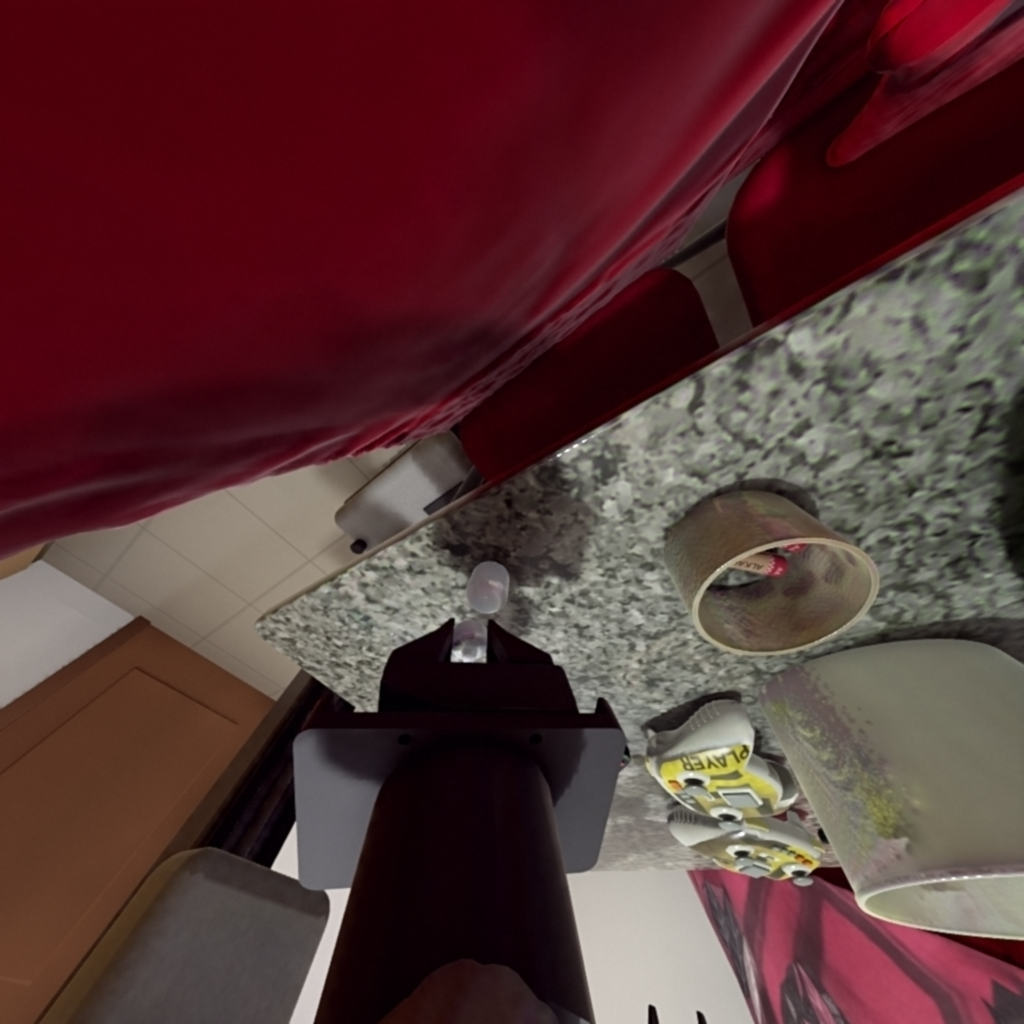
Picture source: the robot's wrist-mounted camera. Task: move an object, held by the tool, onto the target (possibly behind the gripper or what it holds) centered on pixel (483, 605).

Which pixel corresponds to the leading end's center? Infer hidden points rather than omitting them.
(470, 632)
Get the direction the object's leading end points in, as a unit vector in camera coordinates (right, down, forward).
[-0.09, -0.42, 0.91]
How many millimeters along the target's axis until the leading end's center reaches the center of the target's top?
13.8 mm
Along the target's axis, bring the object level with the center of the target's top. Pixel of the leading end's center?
(474, 615)
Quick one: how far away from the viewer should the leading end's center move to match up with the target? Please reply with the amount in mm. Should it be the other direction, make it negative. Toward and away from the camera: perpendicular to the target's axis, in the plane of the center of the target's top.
-12.5
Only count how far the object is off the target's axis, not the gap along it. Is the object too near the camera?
No
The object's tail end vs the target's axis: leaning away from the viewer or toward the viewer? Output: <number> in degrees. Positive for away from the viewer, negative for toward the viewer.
-8
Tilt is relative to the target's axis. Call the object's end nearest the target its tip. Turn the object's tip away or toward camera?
toward
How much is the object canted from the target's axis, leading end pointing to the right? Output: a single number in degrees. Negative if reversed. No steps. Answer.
-10
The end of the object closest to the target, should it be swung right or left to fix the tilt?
It should be swung right.
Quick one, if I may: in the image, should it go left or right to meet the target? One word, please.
right
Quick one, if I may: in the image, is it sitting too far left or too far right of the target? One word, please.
left
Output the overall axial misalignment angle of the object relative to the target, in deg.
12
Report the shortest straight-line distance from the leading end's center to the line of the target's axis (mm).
13.1
